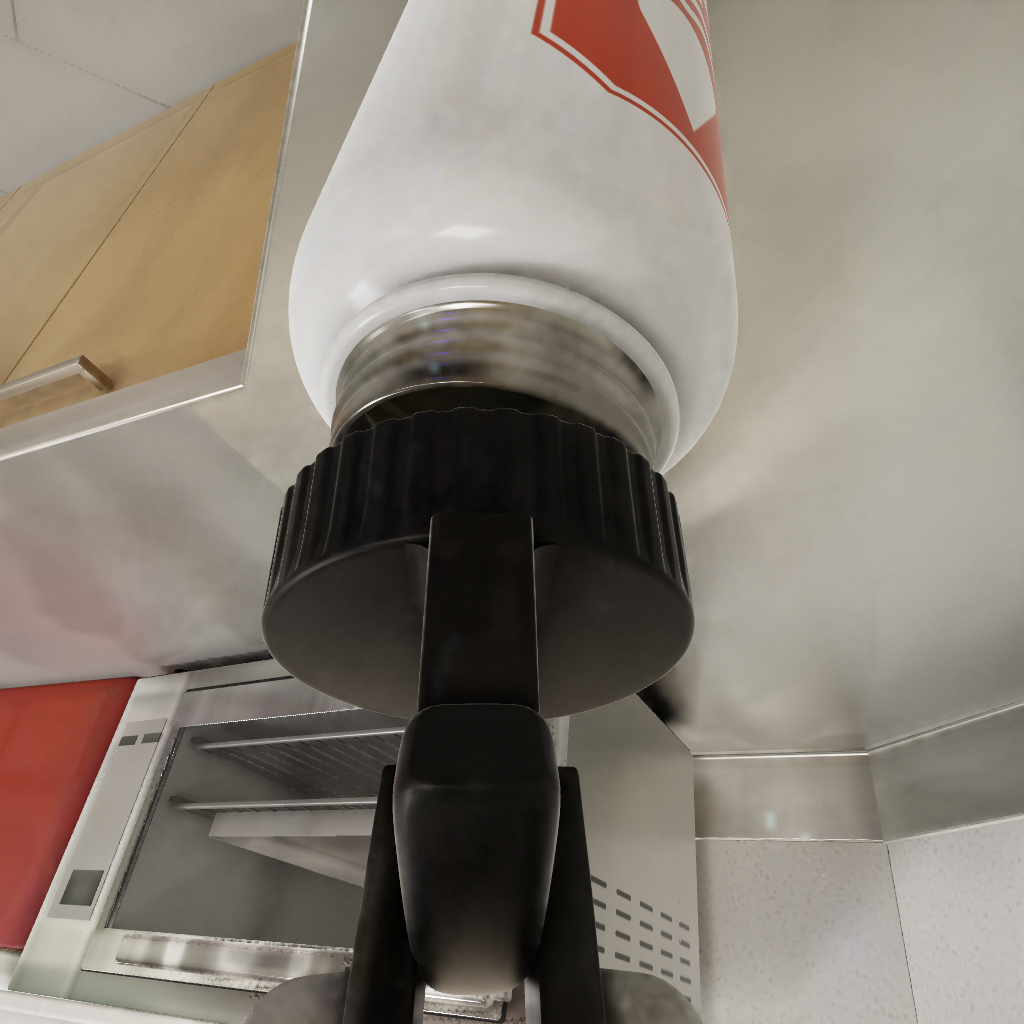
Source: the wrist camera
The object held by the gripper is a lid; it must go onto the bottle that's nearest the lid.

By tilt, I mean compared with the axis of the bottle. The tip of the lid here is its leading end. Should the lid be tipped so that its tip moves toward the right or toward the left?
Its tip should move toward the right.

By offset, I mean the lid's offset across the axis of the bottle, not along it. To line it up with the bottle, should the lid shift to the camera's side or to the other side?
the camera's side
